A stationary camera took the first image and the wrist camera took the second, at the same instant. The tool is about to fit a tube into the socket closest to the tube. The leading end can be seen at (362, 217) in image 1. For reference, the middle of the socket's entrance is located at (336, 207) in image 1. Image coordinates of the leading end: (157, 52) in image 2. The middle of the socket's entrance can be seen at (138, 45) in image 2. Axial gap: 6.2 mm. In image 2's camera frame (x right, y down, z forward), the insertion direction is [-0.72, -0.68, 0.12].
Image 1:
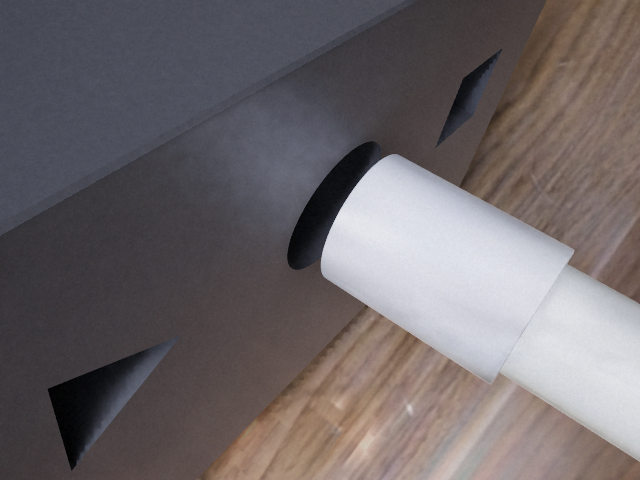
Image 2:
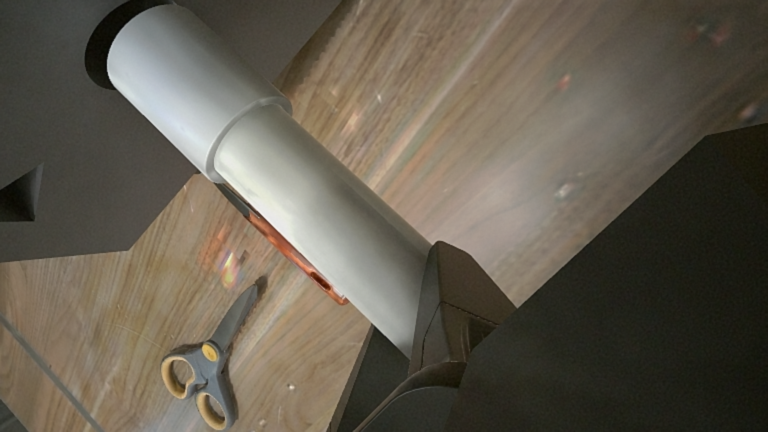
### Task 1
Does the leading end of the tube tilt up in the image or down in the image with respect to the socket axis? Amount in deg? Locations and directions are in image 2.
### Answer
0 degrees
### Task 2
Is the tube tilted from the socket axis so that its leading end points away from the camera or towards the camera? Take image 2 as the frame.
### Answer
Away
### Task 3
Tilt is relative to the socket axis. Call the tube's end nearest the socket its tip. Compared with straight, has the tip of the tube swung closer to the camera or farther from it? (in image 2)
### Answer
farther
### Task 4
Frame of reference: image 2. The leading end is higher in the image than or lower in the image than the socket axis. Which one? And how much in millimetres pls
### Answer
3 mm higher
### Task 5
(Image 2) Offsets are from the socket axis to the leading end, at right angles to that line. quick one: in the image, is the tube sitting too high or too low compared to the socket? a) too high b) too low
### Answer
a
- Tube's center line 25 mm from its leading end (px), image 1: (454, 272)
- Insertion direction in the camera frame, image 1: [-0.78, -0.55, 0.31]
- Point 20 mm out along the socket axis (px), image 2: (180, 86)
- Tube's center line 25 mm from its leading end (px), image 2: (209, 101)
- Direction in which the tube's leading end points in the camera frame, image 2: [-0.72, -0.66, 0.18]
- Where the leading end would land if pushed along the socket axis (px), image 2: (144, 39)
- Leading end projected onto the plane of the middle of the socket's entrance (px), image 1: (342, 203)
